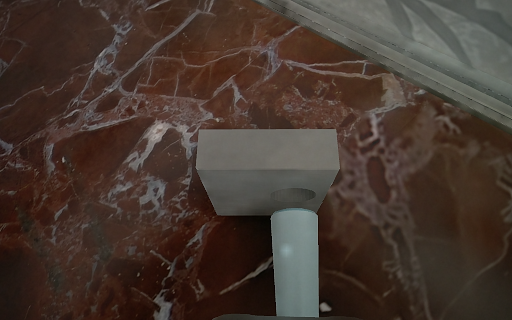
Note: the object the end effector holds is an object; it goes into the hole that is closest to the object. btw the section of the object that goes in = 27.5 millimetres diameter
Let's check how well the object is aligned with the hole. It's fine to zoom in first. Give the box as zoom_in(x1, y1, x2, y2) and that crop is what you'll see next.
zoom_in(200, 120, 400, 320)
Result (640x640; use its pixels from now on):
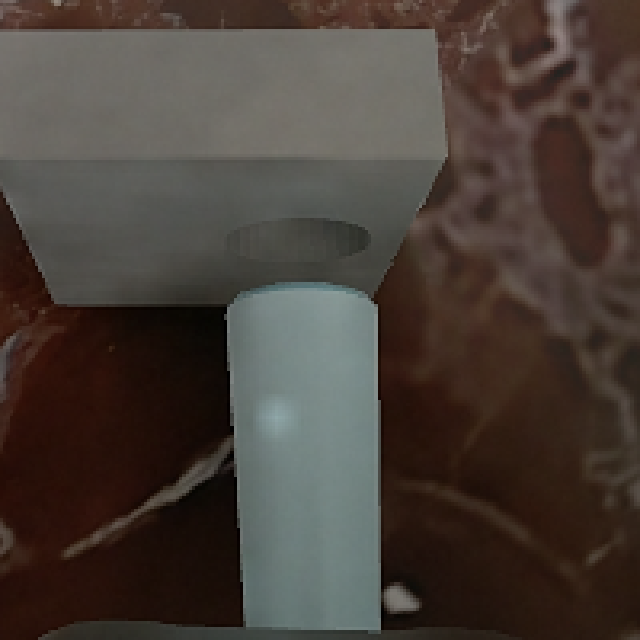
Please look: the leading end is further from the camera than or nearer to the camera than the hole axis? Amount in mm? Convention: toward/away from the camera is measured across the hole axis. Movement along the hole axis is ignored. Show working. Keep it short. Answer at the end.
Leading end at (300, 296), hole at (297, 241)
Gap along the axis ≈ 12.6 mm
Pushed straight in, it lands at (298, 232)
Its miss has a component of 9.7 px nearer to the camera
Scale that way ≈ 1.63 px/mm
Offset = 9.7 / 1.63 = 6.0 mm
=> 6.0 mm nearer
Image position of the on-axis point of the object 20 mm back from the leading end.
(304, 404)
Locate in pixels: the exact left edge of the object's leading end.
(231, 297)
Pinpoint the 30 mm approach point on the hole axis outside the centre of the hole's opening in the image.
(303, 397)
